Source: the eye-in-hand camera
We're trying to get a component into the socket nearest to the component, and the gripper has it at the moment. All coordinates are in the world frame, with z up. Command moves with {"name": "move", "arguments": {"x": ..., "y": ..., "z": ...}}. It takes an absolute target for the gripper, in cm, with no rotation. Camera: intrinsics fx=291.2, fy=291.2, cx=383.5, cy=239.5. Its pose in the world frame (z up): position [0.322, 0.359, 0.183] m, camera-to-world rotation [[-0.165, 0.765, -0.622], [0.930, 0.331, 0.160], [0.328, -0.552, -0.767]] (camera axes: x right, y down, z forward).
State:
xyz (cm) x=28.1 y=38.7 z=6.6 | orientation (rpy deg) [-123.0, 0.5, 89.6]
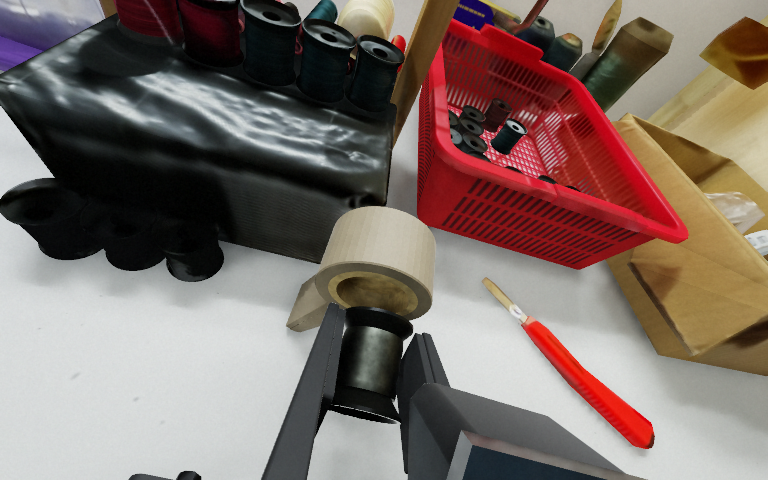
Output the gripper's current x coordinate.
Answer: 28.1

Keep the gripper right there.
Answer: {"name": "move", "arguments": {"x": 28.1, "y": 38.7, "z": 6.6}}
